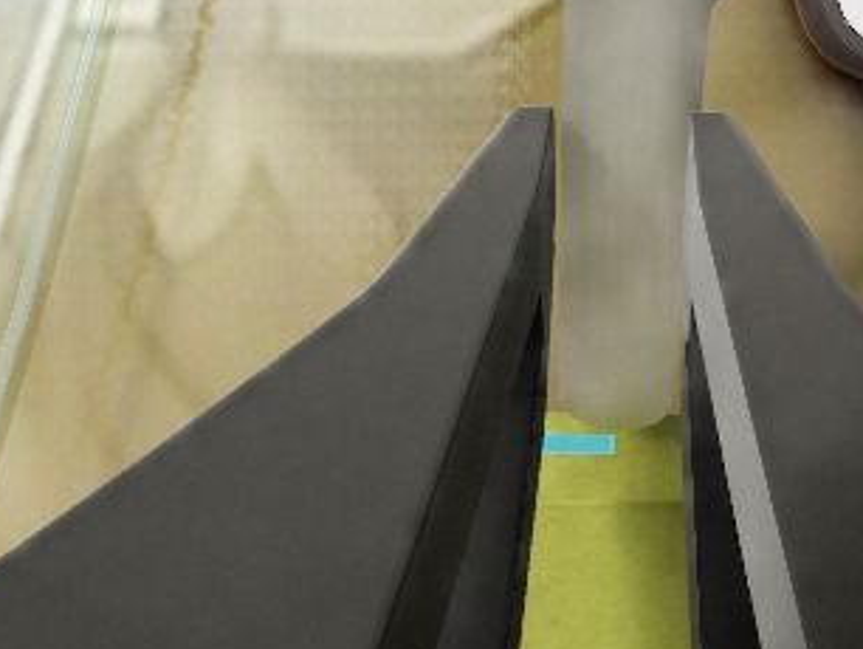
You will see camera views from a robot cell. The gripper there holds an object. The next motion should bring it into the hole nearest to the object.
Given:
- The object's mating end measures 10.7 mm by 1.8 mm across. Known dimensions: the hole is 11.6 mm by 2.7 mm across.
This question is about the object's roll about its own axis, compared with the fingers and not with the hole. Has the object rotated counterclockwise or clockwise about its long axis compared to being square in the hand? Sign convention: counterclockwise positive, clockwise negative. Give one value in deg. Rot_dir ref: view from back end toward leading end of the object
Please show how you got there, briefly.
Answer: Across its leading end, its midline runs from (575, 419) to (652, 425)
Square in the fingers, that would run from (575, 421) to (652, 424)
So it's rolled about 3° clockwise
Answer: -3
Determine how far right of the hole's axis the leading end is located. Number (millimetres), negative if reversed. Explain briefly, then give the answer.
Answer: Leading end at (613, 422), hole at (550, 443)
Gap along the axis ≈ 5.6 mm
Pushed straight in, it lands at (612, 464)
Its miss has a component of 62.6 px right
Scale that way ≈ 10.07 px/mm
Offset = 62.6 / 10.07 = 6.2 mm
Answer: 6.2
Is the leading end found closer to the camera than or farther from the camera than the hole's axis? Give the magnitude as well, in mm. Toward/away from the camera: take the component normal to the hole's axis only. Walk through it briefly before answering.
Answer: Leading end at (613, 422), hole at (550, 443)
Gap along the axis ≈ 5.6 mm
Pushed straight in, it lands at (612, 464)
Its miss has a component of 20.3 px closer to the camera
Scale that way ≈ 6.39 px/mm
Offset = 20.3 / 6.39 = 3.2 mm
Answer: Closer, 3.2 mm
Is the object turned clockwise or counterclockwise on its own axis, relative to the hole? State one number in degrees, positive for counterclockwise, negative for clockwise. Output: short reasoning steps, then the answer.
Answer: Across its leading end, its midline runs from (575, 419) to (652, 425)
Matched to the hole, that would run from (575, 421) to (652, 423)
So it's rolled about 4° clockwise
Answer: -4
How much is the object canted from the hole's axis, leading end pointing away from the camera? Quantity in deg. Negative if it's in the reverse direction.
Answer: 16
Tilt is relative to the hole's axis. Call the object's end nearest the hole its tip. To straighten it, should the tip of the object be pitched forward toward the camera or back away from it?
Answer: The tip should be pitched forward toward the camera.
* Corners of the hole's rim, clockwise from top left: (493, 433), (608, 436), (608, 452), (491, 449)
